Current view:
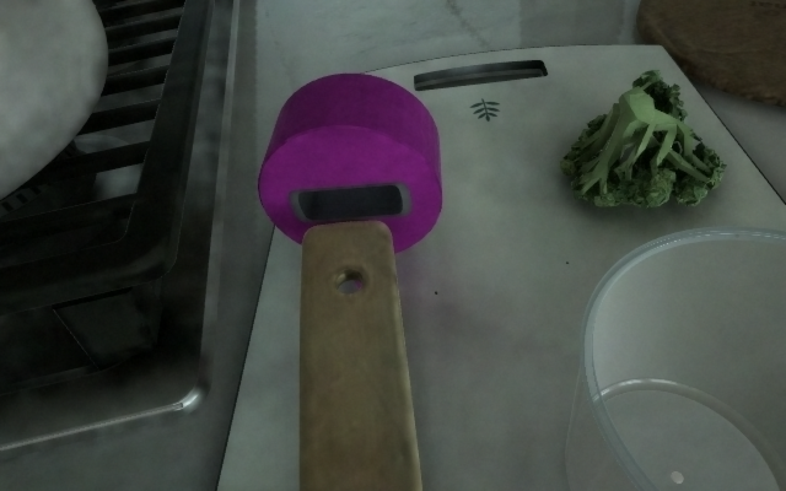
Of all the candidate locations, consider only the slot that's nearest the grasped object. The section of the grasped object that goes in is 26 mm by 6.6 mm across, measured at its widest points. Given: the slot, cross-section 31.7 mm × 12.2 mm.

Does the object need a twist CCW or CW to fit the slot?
It needs a 7° twist CCW.
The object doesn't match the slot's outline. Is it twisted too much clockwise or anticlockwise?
clockwise
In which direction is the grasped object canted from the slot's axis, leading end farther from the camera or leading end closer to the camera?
closer
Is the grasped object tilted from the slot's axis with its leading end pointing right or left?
left
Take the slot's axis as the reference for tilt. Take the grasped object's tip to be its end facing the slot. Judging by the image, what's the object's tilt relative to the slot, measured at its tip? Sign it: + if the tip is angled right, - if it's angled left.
-8°
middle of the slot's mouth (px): (350, 203)
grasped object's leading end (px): (346, 225)
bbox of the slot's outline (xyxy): [294, 184, 404, 220]
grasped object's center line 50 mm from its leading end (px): (355, 399)
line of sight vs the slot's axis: 45 degrees
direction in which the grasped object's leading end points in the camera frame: [-0.09, -0.84, 0.54]
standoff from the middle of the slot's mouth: 9.2 mm
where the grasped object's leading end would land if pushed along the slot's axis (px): (349, 203)
